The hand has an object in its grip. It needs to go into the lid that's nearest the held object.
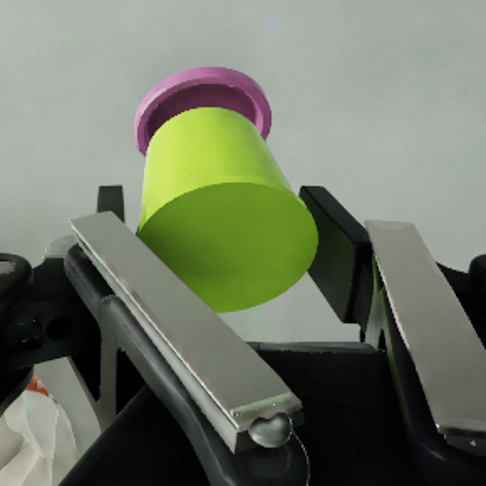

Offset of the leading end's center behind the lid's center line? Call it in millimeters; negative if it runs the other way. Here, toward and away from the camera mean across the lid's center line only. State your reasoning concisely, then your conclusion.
Leading end at (204, 153), lid at (202, 130)
Gap along the axis ≈ 23.7 mm
Pushed straight in, it lands at (195, 110)
Its miss has a component of 20.3 px toward the viewer
Scale that way ≈ 2.18 px/mm
Offset = 20.3 / 2.18 = 9.3 mm
Final answer: -9.3
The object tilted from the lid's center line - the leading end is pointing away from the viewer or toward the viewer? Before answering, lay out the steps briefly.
If it were straight, the object would be seen about 41° from end-on
It's seen about 34° from end-on
Its rear end leans 41 - 34 = 7° toward the viewer, so its leading end points away from the viewer
Final answer: Away
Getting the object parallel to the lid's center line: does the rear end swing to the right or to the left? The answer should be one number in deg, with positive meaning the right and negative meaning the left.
-3
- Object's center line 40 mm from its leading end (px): (227, 234)
